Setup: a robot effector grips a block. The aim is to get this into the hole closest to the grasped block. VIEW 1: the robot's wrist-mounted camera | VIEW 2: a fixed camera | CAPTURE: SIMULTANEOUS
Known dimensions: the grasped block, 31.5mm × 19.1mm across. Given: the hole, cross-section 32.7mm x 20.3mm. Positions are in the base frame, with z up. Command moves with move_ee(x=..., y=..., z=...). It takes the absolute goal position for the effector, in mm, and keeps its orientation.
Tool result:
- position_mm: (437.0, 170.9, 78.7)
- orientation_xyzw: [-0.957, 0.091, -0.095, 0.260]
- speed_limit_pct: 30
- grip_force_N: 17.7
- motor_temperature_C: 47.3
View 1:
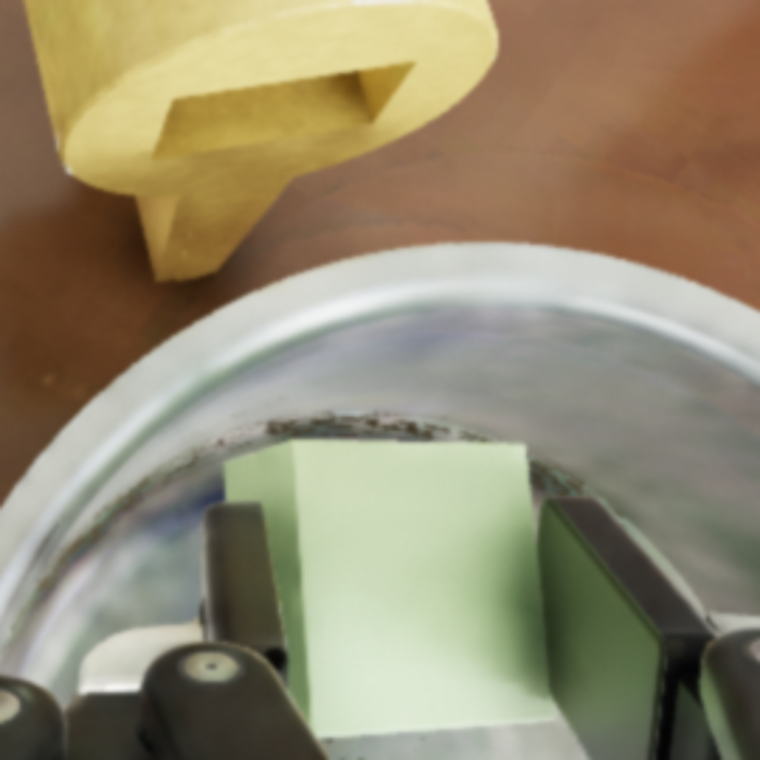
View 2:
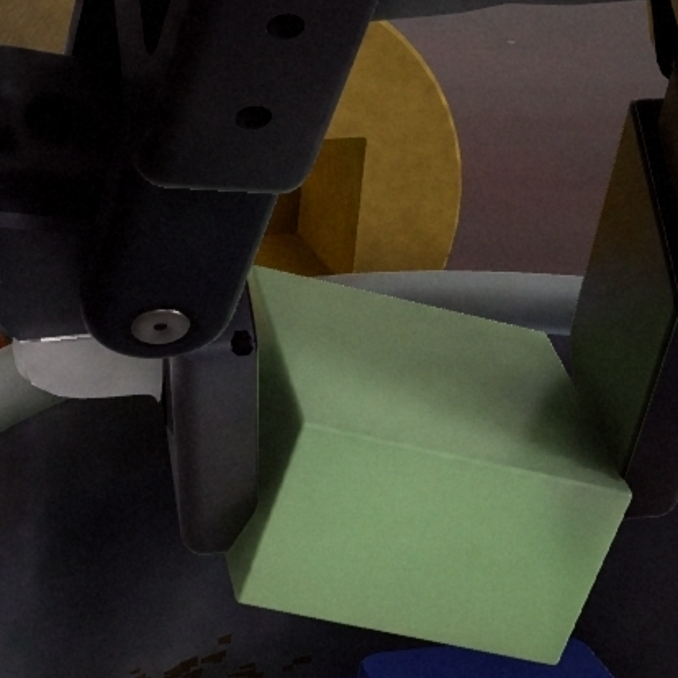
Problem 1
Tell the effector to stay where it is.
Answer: move_ee(x=437.0, y=170.9, z=78.7)
